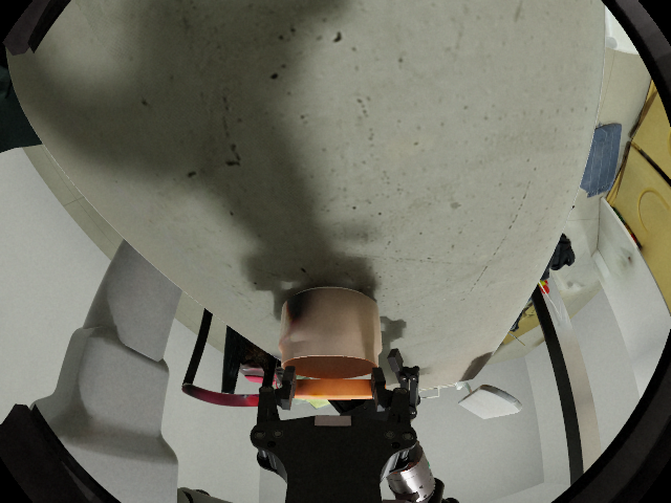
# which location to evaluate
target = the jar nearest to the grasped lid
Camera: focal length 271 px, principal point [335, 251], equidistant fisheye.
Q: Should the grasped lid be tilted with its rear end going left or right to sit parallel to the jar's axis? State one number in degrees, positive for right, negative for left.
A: -0.3
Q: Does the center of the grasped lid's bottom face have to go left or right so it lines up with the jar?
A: left
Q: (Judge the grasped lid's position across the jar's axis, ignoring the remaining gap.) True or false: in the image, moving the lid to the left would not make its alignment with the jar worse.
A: True
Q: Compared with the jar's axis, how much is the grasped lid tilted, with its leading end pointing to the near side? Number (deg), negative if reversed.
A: 6.9
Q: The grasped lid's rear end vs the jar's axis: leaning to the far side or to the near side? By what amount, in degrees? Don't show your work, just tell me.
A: far side, 6.9°
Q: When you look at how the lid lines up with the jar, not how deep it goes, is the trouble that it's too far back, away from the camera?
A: Yes
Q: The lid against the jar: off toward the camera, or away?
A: away
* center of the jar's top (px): [329, 369]
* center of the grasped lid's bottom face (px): [334, 383]
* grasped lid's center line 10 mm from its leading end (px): [334, 394]
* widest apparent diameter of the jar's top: 97 px
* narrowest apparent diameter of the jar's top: 24 px
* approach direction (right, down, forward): [0.00, -0.77, 0.63]
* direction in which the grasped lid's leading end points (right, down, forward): [0.00, -0.84, 0.54]
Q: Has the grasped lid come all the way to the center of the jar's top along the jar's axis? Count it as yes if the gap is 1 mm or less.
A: no
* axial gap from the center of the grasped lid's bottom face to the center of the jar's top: 10.2 mm
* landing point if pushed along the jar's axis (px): [334, 372]
